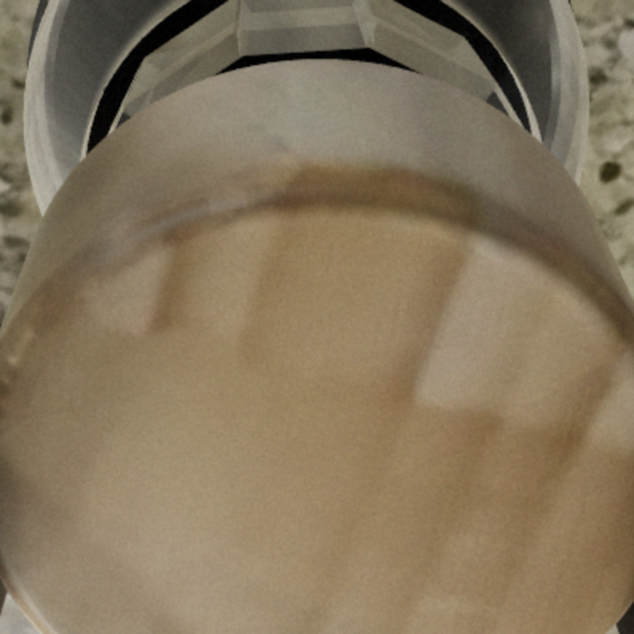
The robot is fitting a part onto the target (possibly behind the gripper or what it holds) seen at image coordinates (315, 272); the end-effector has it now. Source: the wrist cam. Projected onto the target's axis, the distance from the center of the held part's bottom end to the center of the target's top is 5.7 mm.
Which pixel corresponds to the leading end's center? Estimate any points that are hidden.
(312, 340)

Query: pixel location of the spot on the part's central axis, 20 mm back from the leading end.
(316, 484)

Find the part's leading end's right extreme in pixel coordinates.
(615, 319)

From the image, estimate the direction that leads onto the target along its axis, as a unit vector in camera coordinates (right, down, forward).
[0.05, -0.39, 0.92]

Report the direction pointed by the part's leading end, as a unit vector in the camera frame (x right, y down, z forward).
[0.07, -0.51, 0.86]

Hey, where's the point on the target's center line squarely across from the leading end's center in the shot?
(317, 296)

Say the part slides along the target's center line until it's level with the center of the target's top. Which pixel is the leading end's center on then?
(310, 314)

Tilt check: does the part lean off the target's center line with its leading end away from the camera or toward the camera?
Toward

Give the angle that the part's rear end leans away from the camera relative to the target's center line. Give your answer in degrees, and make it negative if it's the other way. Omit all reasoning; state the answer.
+8

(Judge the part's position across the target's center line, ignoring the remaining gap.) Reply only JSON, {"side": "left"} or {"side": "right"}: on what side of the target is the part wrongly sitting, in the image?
{"side": "left"}

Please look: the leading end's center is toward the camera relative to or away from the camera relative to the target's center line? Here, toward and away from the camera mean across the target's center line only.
Away

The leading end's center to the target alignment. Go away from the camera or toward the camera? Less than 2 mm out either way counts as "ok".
Toward

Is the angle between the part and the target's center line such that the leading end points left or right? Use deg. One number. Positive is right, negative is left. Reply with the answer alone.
+2
